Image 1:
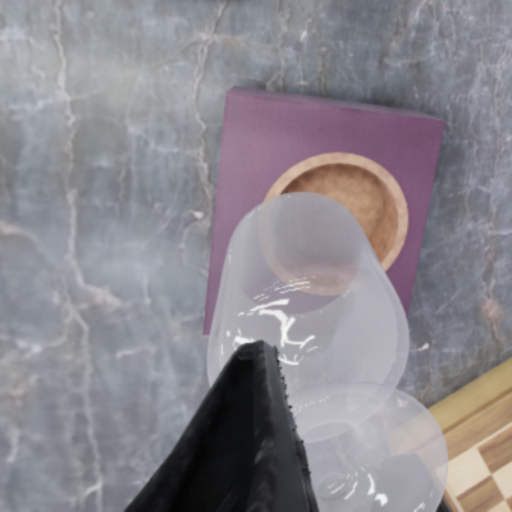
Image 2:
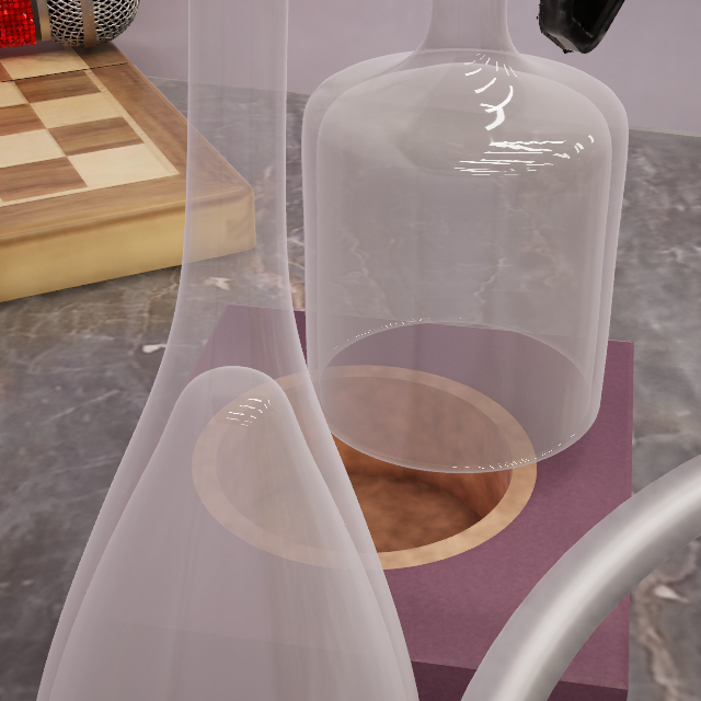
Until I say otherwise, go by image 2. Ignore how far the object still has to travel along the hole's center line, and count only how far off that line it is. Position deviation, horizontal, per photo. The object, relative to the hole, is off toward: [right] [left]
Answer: Right
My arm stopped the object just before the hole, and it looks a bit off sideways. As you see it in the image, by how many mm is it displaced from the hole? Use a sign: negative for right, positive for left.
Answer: -20 mm
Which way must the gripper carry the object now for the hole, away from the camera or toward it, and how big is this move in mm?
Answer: Toward the camera, 9 mm.
